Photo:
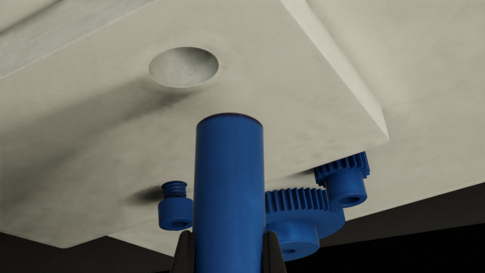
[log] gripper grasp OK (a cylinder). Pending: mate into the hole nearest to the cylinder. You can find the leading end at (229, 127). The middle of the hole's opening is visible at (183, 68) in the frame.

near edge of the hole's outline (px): (180, 47)
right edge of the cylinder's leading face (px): (263, 127)
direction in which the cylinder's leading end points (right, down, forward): [0.00, -0.89, 0.46]
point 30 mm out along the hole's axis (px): (194, 178)
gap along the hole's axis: 18 mm
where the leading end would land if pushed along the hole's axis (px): (221, 65)
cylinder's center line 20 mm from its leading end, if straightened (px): (240, 207)
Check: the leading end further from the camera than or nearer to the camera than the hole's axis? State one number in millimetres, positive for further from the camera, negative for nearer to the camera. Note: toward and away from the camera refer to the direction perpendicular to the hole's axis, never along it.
0
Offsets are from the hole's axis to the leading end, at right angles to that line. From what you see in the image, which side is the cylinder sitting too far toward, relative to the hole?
The right
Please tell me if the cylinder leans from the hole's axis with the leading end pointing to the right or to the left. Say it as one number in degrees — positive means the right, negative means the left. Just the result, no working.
7
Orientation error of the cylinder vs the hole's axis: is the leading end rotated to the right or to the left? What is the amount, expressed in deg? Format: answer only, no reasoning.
7° right
